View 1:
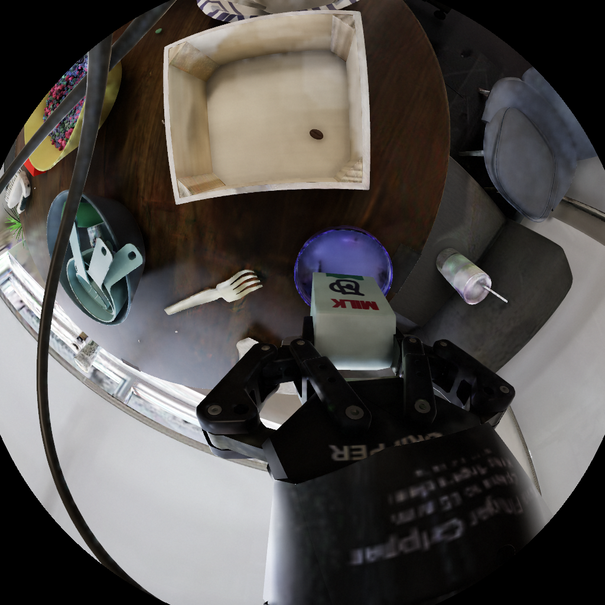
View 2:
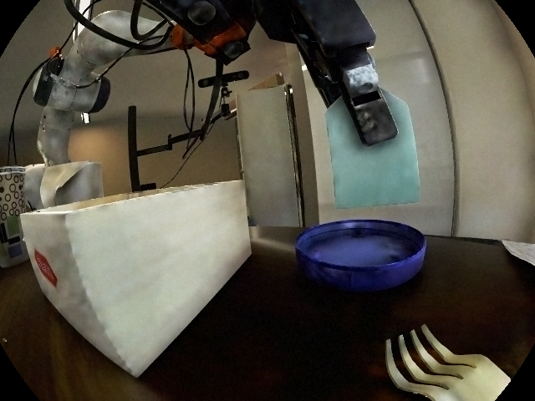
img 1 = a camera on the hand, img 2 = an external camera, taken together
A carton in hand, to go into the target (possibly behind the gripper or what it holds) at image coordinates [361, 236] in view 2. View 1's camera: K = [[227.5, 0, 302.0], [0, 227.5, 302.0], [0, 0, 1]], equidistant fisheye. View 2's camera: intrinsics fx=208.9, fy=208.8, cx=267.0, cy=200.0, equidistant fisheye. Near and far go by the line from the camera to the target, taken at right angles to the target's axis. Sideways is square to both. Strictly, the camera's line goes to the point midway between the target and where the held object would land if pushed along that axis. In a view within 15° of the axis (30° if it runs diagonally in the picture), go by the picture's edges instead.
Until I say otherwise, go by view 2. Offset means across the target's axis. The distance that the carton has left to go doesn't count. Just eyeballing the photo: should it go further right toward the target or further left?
It should go further left.
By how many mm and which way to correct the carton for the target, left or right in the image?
8.7 mm left
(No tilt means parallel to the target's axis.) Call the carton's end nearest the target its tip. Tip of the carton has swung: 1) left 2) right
2
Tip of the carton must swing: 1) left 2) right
1
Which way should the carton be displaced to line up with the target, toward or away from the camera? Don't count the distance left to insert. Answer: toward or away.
away
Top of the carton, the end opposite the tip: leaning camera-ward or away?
Away
